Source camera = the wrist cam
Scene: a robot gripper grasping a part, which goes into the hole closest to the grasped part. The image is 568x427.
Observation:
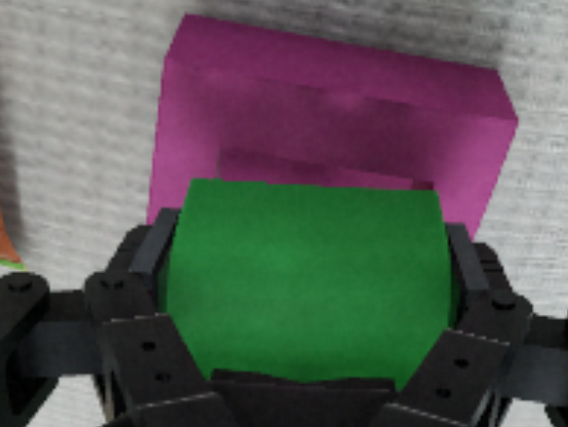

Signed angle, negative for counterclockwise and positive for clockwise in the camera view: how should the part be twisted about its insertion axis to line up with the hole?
8°
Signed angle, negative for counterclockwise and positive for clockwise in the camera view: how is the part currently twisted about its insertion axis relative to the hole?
-8°
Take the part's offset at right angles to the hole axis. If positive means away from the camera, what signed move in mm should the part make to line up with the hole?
+13.8 mm
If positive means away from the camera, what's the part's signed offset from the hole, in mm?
-13.8 mm
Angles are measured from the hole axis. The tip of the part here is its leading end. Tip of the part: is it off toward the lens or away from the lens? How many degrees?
Away from the lens, 2°
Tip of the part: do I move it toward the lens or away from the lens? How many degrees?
Toward the lens, 2°
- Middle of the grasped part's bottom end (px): (308,278)
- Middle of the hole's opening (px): (307,247)
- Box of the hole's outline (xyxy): [195, 145, 435, 328]
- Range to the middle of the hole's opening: 23.9 cm
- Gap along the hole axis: 29.3 mm
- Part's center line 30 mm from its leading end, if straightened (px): (304,360)
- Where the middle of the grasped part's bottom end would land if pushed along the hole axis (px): (312,213)
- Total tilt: 2 degrees
